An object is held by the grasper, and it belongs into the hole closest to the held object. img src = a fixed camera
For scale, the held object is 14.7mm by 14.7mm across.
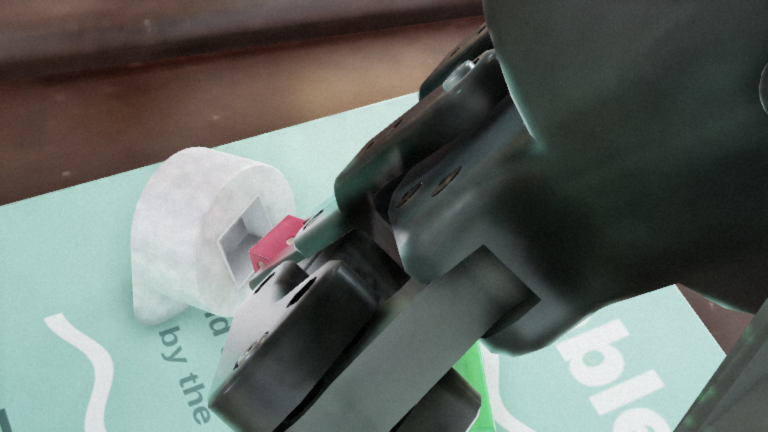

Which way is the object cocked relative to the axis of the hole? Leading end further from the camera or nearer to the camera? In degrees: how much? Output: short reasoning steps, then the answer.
If it were straight, the object would be seen about 56° from end-on
It's seen about 53° from end-on
Its rear end leans 56 - 53 = 3° nearer to the camera, so its leading end points further from the camera
Final answer: Further, 3°
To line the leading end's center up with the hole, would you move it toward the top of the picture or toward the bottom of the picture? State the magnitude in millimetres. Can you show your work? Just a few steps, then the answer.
Leading end at (274, 255), hole at (248, 241)
Gap along the axis ≈ 7.2 mm
Pushed straight in, it lands at (250, 248)
Its miss has a component of 5.7 px toward the bottom of the picture
Scale that way ≈ 4.25 px/mm
Offset = 5.7 / 4.25 = 1.3 mm
Final answer: Up, 1.3 mm
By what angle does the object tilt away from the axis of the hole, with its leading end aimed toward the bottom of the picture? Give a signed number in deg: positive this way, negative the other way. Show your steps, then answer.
Leading end at (274, 255)
10 mm back along its center line: (307, 268)
If it were straight, that would be at (309, 267)
The difference has a component of 1.6 px toward the bottom of the picture
At about 4.4 px/mm, that's 1.6 / 4.4 = 0.4 mm
Its rear end leans asin(0.4 / 10) = 2° that way, so its leading end points toward the top of the picture
Final answer: -2
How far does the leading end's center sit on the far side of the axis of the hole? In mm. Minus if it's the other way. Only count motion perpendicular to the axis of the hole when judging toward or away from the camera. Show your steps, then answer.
Leading end at (274, 255), hole at (248, 241)
Gap along the axis ≈ 7.2 mm
Pushed straight in, it lands at (250, 248)
Its miss has a component of 4.0 px further from the camera
Scale that way ≈ 2.5 px/mm
Offset = 4.0 / 2.5 = 1.6 mm
Final answer: 1.6
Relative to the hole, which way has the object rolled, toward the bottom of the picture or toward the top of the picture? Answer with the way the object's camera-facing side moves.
Up
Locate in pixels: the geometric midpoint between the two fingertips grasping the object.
(313, 277)
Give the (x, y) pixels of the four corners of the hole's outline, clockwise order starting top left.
(258, 195), (276, 241), (238, 287), (218, 240)
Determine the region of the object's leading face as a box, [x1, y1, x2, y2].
[246, 213, 300, 298]
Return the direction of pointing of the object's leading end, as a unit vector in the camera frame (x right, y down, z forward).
[-0.81, -0.26, 0.52]
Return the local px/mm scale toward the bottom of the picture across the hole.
4.3
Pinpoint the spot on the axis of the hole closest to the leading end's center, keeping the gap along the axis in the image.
(272, 249)
